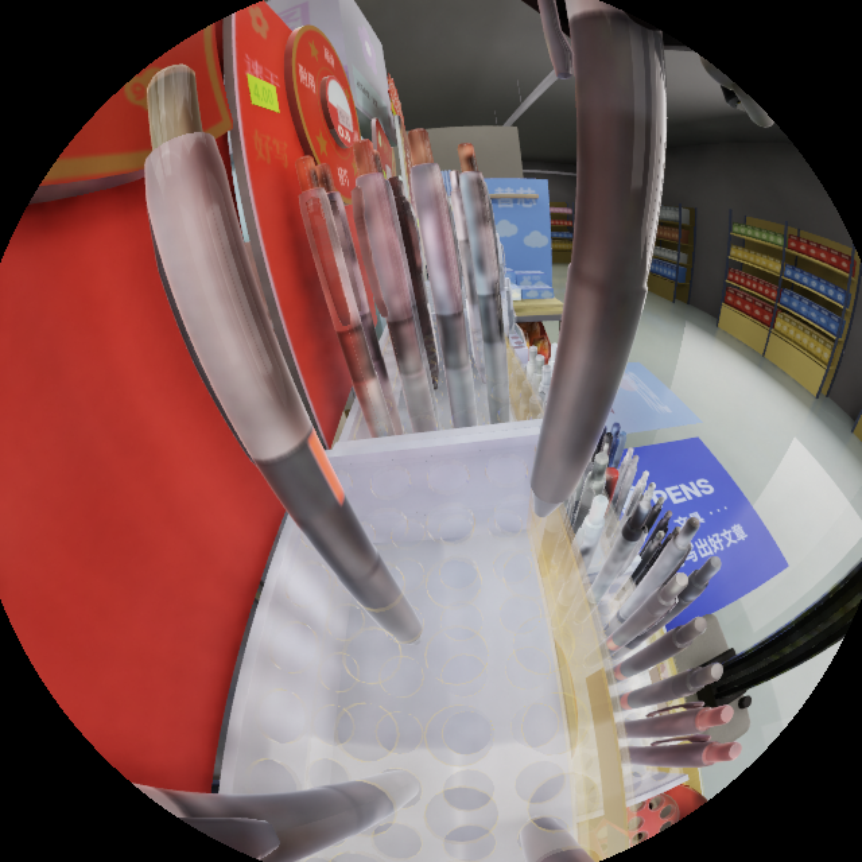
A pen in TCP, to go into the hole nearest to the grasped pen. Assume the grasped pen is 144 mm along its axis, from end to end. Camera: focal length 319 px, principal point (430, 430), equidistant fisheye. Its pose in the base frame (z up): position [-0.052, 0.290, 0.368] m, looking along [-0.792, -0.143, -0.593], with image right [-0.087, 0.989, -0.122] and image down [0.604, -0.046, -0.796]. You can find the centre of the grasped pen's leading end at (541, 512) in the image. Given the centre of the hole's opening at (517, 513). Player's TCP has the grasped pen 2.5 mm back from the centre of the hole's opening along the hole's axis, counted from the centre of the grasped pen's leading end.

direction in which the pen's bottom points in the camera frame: [0.09, 0.68, 0.73]
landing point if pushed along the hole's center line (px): (540, 518)
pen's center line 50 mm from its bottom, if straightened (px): (565, 306)
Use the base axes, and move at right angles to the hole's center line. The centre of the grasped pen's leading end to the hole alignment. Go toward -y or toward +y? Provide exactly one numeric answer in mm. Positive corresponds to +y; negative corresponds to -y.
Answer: -6
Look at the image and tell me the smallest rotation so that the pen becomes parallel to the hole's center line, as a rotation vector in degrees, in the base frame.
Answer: [2, -10, 0]
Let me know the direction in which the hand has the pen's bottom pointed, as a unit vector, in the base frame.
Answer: [-0.18, -0.04, -0.98]
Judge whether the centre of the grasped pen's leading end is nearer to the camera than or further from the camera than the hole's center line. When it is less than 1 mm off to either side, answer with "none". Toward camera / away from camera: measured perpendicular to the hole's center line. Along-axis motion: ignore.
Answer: none
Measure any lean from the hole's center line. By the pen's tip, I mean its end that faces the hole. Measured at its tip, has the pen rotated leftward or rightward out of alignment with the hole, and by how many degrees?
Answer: Leftward, 4.8°
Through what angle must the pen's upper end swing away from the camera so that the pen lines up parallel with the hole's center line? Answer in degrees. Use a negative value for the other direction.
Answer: 9.2
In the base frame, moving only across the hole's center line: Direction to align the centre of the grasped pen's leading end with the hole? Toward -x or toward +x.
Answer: -x
